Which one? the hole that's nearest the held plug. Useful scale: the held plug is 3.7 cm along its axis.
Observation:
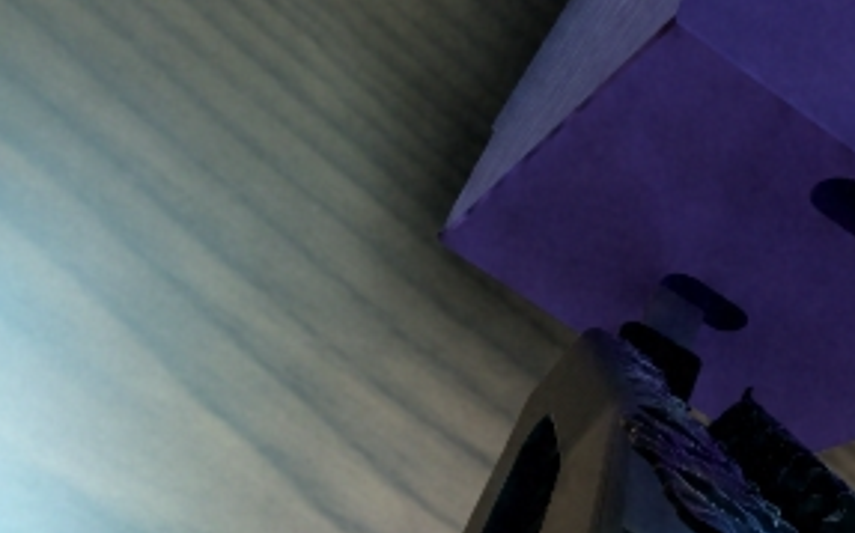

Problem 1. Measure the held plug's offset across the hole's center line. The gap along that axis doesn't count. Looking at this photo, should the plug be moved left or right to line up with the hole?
It should be moved right.
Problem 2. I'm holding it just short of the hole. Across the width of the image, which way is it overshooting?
To the left.
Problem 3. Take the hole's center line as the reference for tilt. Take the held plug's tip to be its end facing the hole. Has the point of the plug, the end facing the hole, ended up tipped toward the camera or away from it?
Toward the camera
